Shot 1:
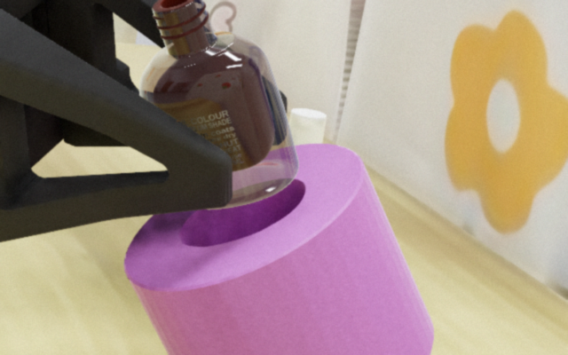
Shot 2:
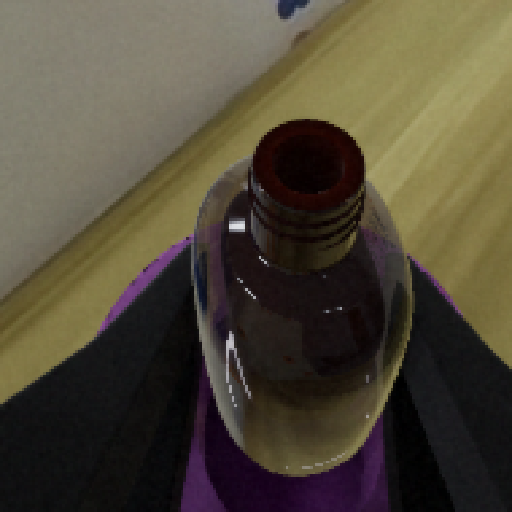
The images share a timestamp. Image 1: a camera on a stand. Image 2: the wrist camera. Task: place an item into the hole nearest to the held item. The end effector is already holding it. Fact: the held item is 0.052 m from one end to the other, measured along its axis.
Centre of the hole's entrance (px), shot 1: (241, 211)
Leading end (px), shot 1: (241, 183)
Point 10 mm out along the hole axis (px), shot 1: (226, 179)
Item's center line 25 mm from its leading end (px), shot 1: (211, 99)
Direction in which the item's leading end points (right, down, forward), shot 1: [0.29, 0.85, 0.45]
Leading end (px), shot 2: (291, 363)
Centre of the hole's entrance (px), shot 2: (287, 406)
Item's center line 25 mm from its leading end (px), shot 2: (298, 286)
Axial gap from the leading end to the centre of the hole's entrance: 8.3 mm
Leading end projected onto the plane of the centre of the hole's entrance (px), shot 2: (289, 378)
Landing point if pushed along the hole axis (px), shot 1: (254, 210)
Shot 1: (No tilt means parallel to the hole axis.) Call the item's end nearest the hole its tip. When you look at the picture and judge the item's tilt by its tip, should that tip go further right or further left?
The tip should go further right.
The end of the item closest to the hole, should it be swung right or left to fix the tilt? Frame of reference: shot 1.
It should be swung right.
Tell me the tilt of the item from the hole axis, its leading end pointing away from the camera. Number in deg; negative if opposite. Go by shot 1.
4
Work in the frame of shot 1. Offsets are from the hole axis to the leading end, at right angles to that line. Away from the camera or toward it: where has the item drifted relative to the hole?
Toward it
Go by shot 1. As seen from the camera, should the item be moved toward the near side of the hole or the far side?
far
